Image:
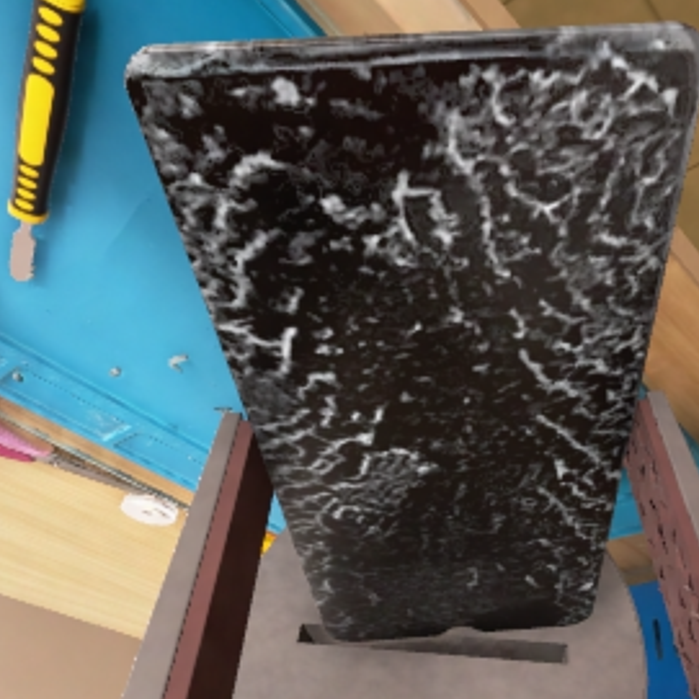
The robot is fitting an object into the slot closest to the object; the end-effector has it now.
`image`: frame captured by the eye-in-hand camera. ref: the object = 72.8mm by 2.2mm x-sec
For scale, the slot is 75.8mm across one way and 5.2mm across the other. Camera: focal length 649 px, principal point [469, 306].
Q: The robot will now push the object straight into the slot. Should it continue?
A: No. Swing the object's rear end 7 deg toward the camera, pivoting on its leading end. Turn it 8 deg clockwise, as seen from its rear end. Shift the object 8 mm left and 2 mm toward the camera. Then slide it straight in.
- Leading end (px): [461, 630]
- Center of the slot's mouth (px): [432, 643]
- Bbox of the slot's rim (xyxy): [296, 623, 569, 664]
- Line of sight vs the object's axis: 24 deg
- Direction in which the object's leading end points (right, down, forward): [0.02, 0.77, 0.64]
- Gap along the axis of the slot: 1 mm
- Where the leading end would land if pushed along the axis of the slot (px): [461, 631]
